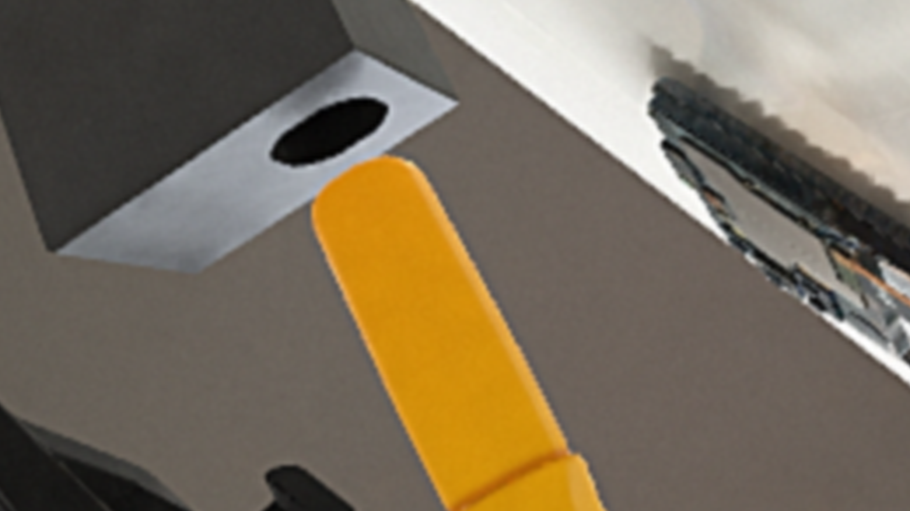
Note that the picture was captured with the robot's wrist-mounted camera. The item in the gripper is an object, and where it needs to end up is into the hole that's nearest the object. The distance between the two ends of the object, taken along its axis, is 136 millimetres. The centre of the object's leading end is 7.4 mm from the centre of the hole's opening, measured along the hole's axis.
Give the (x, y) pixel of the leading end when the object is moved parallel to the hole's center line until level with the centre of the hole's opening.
[327, 113]
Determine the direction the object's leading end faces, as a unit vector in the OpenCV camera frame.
[-0.44, -0.80, 0.40]
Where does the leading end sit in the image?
[357, 178]
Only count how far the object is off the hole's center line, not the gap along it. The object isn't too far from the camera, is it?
No, it isn't.
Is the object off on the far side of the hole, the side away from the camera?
No
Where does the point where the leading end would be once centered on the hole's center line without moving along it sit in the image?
[360, 196]
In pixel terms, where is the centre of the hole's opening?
[330, 132]
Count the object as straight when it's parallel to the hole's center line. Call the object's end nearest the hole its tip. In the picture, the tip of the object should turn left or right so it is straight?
right
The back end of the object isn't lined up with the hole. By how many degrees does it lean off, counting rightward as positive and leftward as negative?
+2°
